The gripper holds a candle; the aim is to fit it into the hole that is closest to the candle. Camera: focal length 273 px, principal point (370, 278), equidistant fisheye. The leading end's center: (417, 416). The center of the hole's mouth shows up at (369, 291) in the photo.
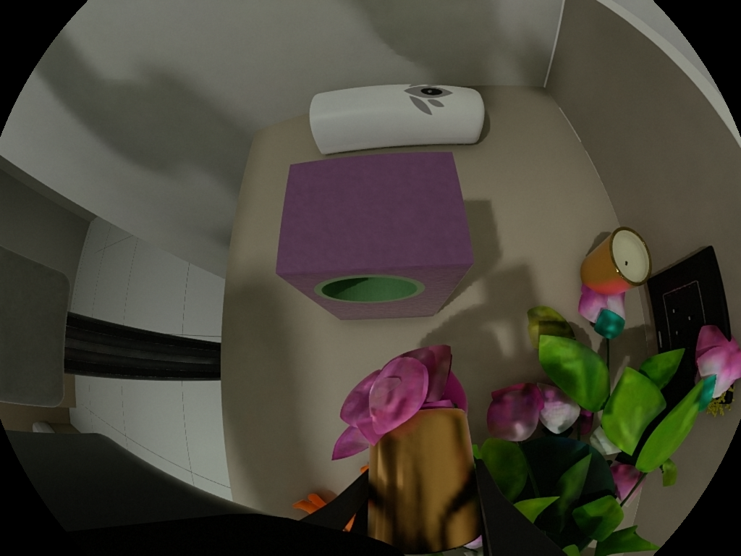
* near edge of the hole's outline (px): (364, 277)
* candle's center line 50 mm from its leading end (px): (424, 513)
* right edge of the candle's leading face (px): (463, 410)
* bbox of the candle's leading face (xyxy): [370, 407, 464, 422]
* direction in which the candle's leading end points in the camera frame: [-0.03, -0.80, 0.61]
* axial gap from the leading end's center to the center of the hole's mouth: 6.5 cm
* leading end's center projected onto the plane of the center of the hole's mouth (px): (412, 287)
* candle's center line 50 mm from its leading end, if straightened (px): (417, 502)

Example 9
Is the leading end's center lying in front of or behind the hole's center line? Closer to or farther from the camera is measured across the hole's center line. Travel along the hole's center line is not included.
in front

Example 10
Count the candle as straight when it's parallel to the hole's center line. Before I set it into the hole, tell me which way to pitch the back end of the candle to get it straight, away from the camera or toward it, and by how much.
Away from the camera by 20°

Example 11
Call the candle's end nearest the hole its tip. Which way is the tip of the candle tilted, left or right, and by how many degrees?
Left, 2 degrees

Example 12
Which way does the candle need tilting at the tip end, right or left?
Right
